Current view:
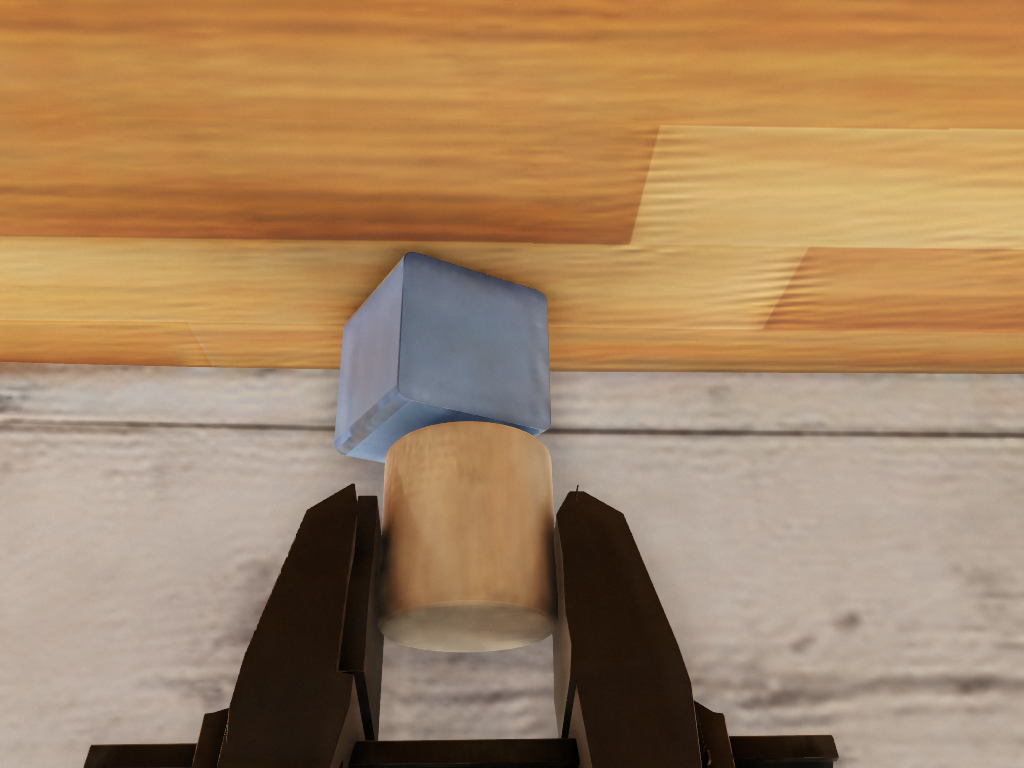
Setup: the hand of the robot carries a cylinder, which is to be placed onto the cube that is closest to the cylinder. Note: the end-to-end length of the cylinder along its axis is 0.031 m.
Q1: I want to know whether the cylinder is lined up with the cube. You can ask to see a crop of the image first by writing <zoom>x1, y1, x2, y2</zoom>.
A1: <zoom>140, 218, 690, 768</zoom>
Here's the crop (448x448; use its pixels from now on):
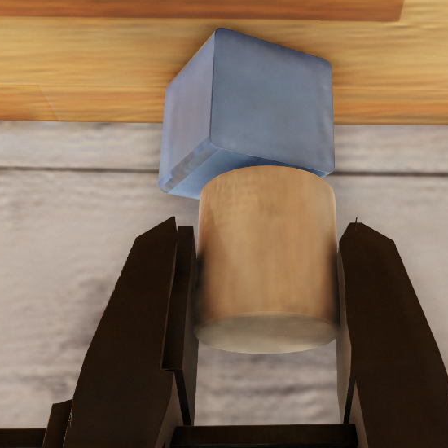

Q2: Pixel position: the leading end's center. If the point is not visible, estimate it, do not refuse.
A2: [267, 194]

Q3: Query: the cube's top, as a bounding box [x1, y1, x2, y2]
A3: [158, 146, 335, 213]

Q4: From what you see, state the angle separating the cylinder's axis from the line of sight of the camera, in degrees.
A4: 64 deg

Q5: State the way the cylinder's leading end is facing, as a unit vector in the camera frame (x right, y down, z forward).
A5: [-0.02, -0.86, 0.50]

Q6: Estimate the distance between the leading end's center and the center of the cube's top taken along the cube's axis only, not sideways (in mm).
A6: 4.3 mm

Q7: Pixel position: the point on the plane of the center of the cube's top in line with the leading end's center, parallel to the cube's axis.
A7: [267, 176]

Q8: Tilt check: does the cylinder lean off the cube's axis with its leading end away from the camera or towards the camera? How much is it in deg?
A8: away, 5 deg

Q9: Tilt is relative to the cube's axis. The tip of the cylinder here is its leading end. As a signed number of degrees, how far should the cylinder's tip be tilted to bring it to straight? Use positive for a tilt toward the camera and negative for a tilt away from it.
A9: +5°

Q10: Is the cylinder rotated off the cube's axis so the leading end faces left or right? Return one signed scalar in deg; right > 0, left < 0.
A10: -1

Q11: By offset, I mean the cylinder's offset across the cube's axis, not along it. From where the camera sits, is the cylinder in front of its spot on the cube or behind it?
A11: in front

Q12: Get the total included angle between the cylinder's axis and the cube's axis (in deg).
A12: 5 deg
